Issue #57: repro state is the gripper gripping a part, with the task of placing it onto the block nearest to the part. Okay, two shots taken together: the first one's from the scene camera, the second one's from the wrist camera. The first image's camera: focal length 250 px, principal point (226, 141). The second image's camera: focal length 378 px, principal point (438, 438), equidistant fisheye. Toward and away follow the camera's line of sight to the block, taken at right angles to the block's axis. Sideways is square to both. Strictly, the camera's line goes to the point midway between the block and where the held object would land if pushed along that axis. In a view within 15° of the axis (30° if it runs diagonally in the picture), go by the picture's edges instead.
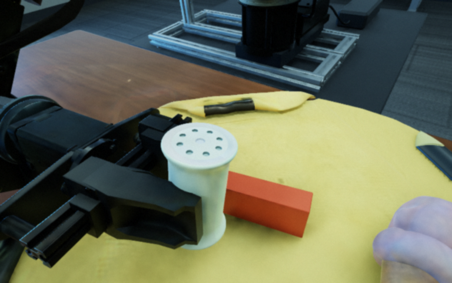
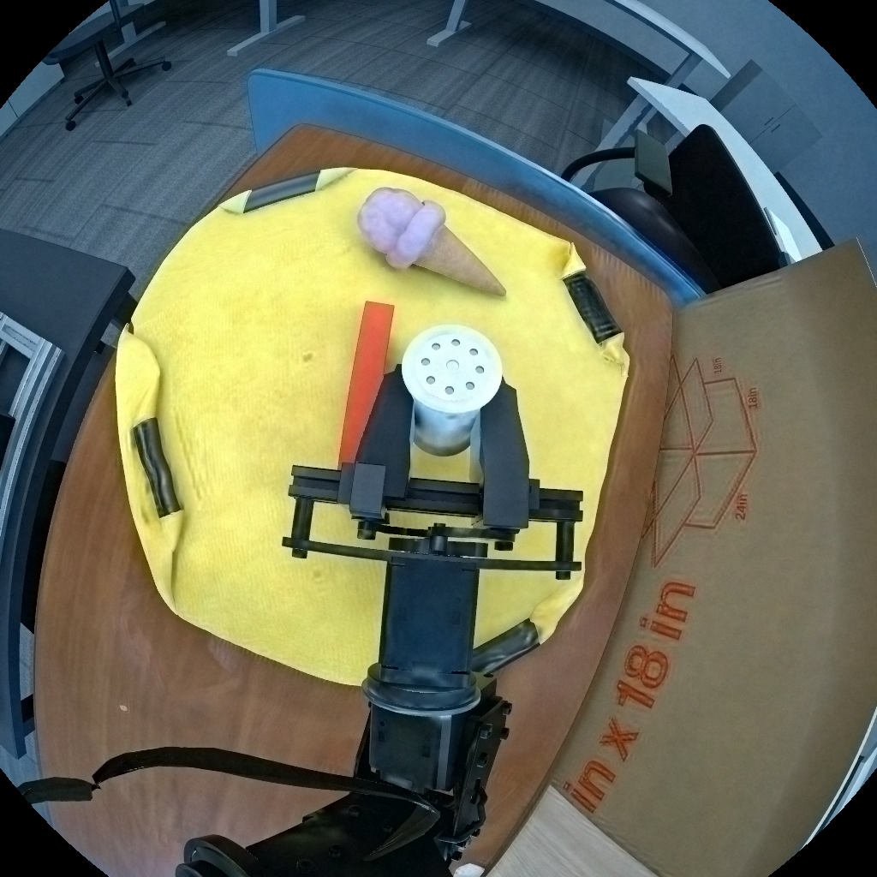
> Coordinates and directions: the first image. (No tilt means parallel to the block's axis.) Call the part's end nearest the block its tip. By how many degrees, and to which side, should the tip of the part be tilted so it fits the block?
10.7° to the right

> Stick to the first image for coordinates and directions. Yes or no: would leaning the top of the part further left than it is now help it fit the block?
yes

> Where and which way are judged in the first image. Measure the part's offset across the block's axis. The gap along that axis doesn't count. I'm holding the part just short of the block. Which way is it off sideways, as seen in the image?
Left.

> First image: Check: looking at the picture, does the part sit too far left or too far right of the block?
Too far left

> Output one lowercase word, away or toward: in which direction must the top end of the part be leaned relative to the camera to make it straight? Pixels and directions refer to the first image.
toward

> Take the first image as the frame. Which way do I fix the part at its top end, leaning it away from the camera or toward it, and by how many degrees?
Toward the camera, 6.4°

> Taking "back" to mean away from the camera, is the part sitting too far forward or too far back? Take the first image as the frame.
too far forward
